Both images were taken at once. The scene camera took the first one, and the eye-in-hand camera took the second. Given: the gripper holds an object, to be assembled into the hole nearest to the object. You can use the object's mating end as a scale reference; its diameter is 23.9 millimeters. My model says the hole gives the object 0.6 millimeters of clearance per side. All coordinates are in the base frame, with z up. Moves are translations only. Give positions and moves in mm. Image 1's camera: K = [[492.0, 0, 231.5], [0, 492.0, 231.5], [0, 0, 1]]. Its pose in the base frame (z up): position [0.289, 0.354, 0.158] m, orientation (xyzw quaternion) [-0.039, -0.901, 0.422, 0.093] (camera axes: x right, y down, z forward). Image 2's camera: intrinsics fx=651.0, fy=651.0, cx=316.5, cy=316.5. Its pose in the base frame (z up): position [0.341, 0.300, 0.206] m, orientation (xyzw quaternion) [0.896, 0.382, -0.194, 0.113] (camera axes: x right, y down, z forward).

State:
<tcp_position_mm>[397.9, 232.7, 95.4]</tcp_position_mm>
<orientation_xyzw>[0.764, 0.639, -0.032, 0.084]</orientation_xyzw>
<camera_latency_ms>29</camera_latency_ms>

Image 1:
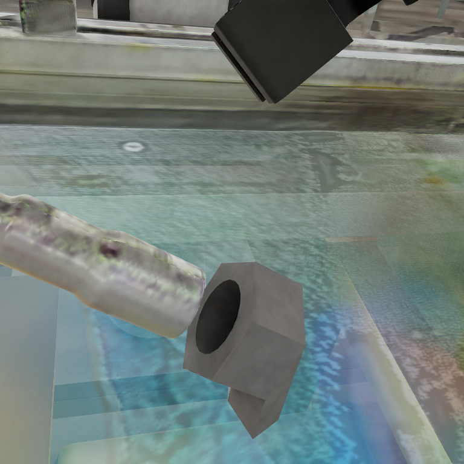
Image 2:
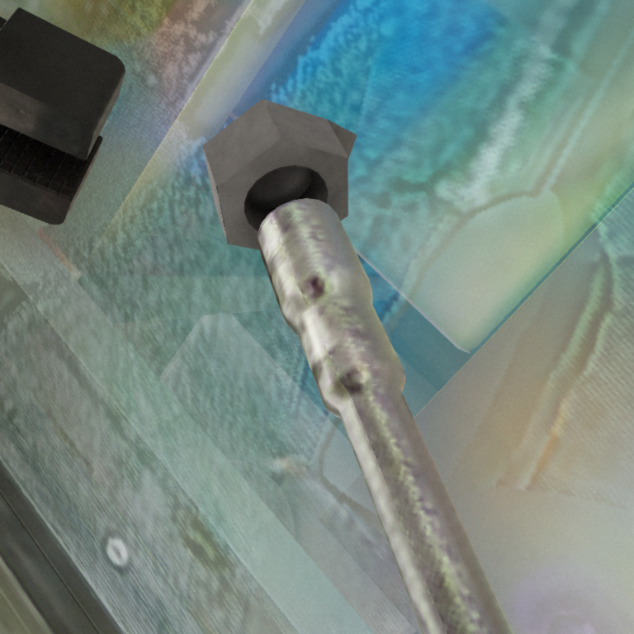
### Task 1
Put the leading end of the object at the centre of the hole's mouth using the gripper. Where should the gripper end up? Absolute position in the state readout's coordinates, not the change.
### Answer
[387.6, 234.9, 91.4]

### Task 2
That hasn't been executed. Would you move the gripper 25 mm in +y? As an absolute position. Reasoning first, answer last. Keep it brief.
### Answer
Now at [397.9, 232.7, 95.4]
Move by [0.0, 25.0, 0.0]
x: 397.9 + 0.0 = 397.9
y: 232.7 + 25.0 = 257.7
z: 95.4 + 0.0 = 95.4
So: [397.9, 257.7, 95.4]
